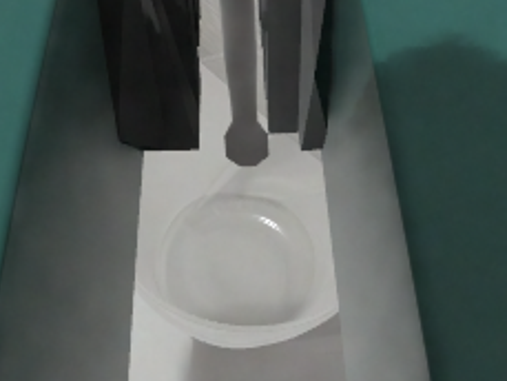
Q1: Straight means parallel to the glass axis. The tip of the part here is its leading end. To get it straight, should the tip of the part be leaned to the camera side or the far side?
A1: Lean it 6.9° to the far side.
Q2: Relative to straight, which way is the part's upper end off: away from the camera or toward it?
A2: Its upper end is off away from the camera.
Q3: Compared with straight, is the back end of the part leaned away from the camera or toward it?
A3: Away from the camera
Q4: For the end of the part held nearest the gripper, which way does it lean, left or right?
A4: left
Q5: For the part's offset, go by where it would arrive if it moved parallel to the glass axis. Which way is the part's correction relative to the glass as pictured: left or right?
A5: Right
